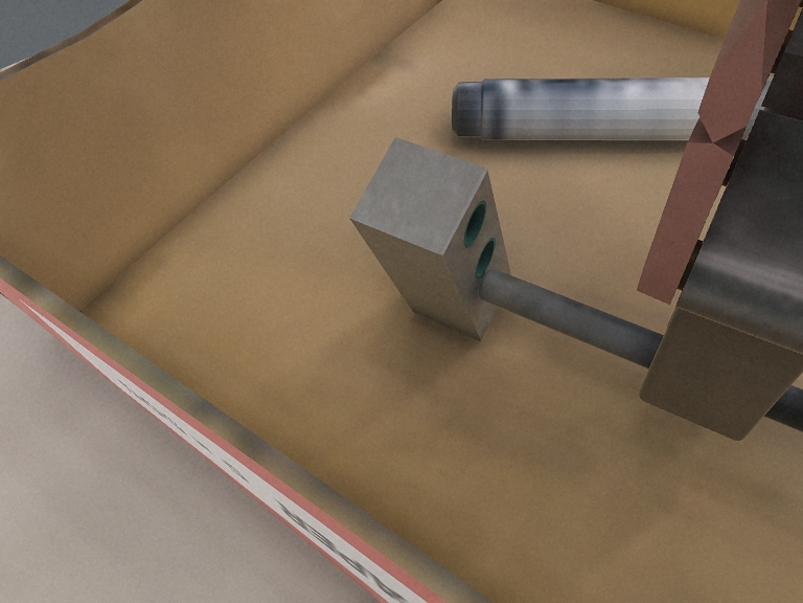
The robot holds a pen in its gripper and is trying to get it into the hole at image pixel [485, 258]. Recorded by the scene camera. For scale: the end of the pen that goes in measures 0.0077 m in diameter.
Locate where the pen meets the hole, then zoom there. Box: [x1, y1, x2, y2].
[450, 210, 610, 370]
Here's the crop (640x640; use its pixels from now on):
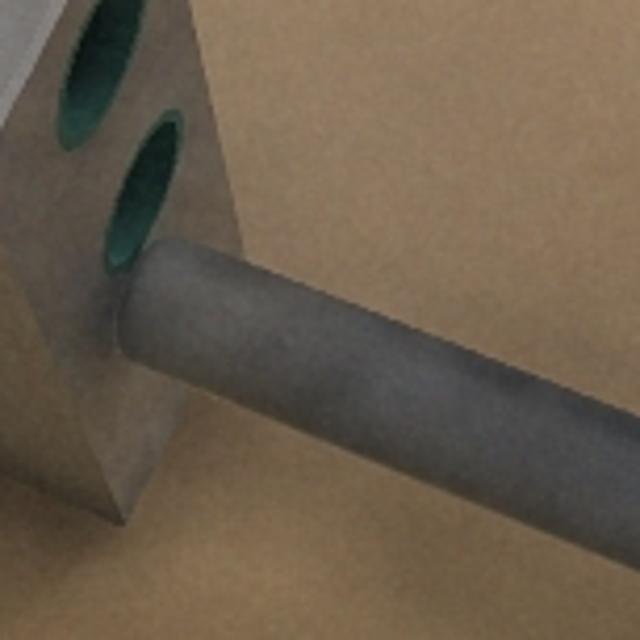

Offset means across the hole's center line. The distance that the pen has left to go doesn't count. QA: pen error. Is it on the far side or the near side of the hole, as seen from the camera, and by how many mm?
Far side, 4.5 mm

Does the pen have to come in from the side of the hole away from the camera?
Yes

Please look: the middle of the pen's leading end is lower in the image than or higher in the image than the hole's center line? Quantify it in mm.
Lower, 5.2 mm

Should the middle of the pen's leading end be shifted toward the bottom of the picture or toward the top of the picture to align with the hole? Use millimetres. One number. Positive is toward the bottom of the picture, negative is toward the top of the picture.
-5.2
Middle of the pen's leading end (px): (135, 291)
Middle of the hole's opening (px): (143, 193)
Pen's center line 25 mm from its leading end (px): (554, 460)
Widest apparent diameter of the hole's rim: 154 px
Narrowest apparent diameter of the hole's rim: 40 px
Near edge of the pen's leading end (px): (119, 285)
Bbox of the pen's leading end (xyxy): [105, 227, 165, 354]
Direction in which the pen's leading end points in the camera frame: [-0.86, -0.37, 0.34]
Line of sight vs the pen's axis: 76°
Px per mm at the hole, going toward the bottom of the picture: 18.2
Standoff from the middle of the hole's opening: 0.5 mm
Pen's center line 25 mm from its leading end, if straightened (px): (553, 463)
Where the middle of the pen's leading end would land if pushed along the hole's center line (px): (127, 287)
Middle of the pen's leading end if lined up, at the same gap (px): (152, 196)
